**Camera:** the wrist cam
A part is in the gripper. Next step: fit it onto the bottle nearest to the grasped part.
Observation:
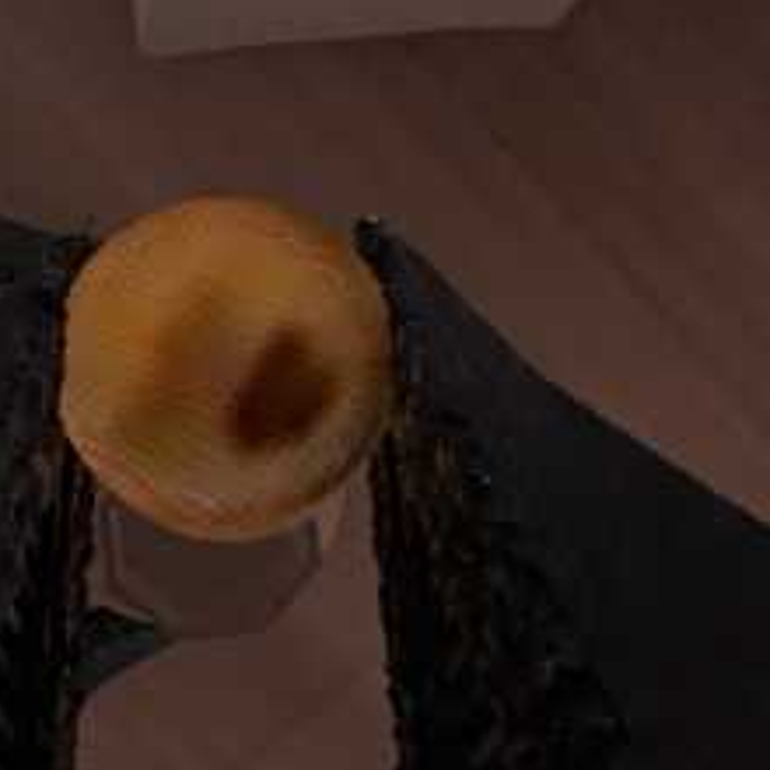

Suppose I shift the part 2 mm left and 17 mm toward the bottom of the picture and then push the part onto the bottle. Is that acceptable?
No. Swing the part's rear end 6.2 deg right and 14.2 deg toward the bottom of the picture, pivoting on its leading end. Then make that move, and slide it straight on.

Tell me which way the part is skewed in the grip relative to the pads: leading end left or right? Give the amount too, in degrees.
right, 0.2 deg

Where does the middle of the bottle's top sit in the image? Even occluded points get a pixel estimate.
[210, 539]

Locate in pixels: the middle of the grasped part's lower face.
[229, 397]

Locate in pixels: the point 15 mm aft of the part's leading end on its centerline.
[225, 363]

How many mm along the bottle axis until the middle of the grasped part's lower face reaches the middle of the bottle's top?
Hard to tell when looking along the axis: about 1 to 13 mm. A look from the side would settle it.

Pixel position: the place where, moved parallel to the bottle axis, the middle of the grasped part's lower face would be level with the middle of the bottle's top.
[223, 396]

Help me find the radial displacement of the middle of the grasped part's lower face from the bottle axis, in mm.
17 mm
